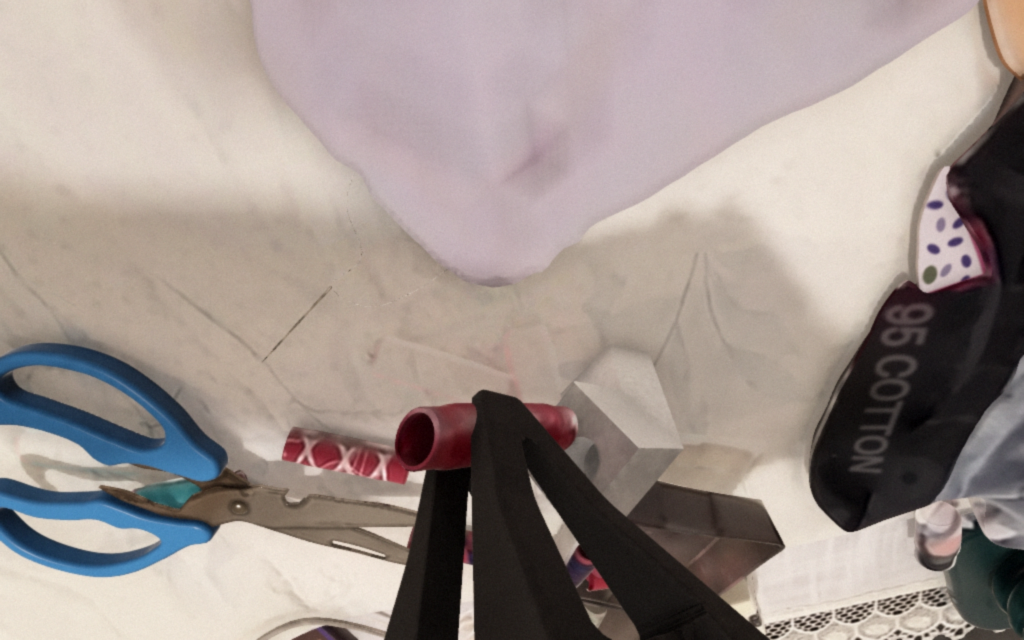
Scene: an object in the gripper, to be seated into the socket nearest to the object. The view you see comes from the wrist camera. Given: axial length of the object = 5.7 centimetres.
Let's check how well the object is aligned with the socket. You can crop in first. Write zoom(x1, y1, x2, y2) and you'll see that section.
zoom(410, 280, 640, 510)
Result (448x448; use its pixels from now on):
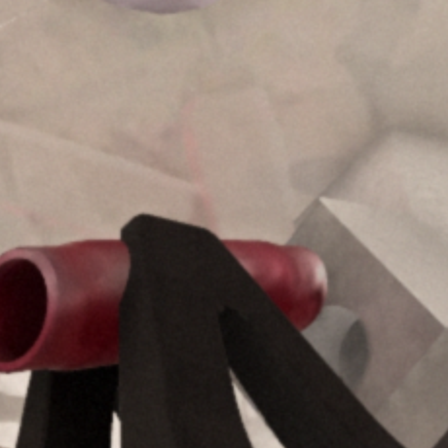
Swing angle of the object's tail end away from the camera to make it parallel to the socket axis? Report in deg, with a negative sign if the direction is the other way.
1
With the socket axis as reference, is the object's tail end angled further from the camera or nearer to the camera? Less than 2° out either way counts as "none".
none
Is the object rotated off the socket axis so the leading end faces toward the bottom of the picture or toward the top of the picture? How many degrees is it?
4° up
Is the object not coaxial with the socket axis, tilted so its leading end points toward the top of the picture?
yes
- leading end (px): [289, 290]
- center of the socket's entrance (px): [325, 355]
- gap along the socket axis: 12 mm
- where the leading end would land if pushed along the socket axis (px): [330, 293]
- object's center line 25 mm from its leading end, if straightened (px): [187, 284]
